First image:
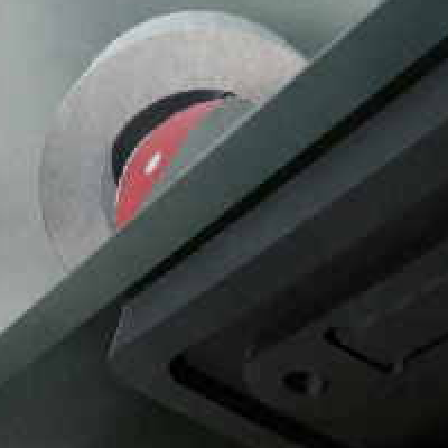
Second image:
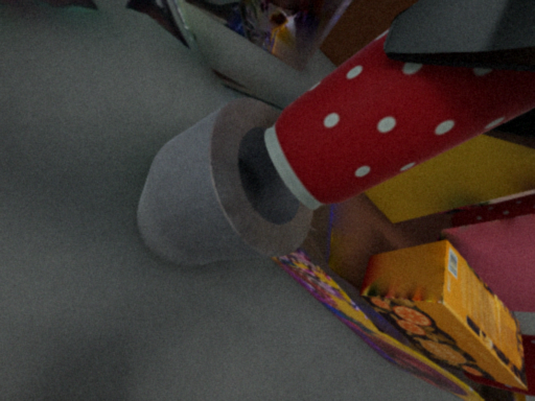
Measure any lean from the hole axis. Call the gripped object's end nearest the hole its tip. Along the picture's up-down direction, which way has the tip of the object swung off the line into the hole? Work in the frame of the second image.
Downward

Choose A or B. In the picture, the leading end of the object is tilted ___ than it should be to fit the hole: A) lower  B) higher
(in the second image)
A

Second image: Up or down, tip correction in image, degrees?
Up 13°

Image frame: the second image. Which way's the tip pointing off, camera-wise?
Toward the camera.

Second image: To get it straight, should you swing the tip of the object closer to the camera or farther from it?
farther

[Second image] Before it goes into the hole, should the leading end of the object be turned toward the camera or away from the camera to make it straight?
away
